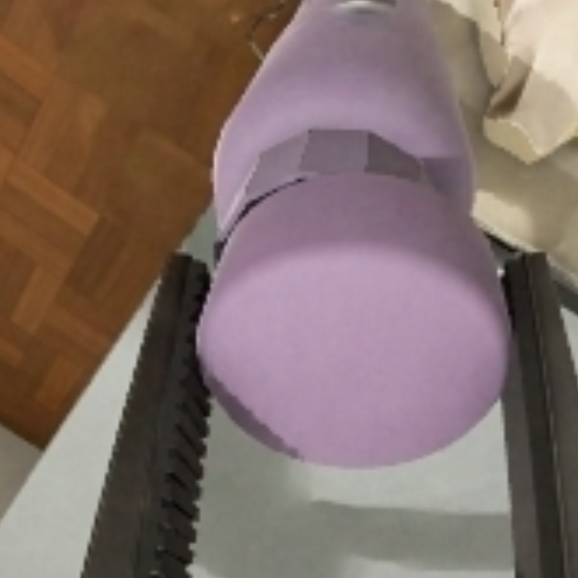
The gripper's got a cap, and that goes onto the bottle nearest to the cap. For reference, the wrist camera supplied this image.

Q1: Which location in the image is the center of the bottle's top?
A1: (330, 278)
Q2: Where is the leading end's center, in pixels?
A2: (358, 288)
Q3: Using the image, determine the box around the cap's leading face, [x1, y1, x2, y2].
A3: [222, 168, 495, 382]
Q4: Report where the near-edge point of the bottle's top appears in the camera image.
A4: (341, 170)
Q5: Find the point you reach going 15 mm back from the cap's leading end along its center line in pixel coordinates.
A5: (355, 338)
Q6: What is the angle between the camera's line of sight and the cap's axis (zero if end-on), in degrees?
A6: 38.6
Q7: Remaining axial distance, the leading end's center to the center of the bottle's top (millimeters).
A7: 3.2 mm
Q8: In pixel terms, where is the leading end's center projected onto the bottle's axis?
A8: (329, 286)
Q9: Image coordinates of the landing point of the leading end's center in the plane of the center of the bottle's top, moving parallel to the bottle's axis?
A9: (358, 280)
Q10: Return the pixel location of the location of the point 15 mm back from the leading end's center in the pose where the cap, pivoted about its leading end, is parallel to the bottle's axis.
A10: (354, 333)
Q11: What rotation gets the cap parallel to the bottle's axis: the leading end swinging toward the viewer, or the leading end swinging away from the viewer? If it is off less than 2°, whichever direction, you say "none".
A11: away
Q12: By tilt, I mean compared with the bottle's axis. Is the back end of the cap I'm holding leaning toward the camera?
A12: No.
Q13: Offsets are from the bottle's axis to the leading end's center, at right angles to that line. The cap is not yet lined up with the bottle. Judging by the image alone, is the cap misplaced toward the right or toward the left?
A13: Toward the right
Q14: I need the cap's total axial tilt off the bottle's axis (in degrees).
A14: 4.2
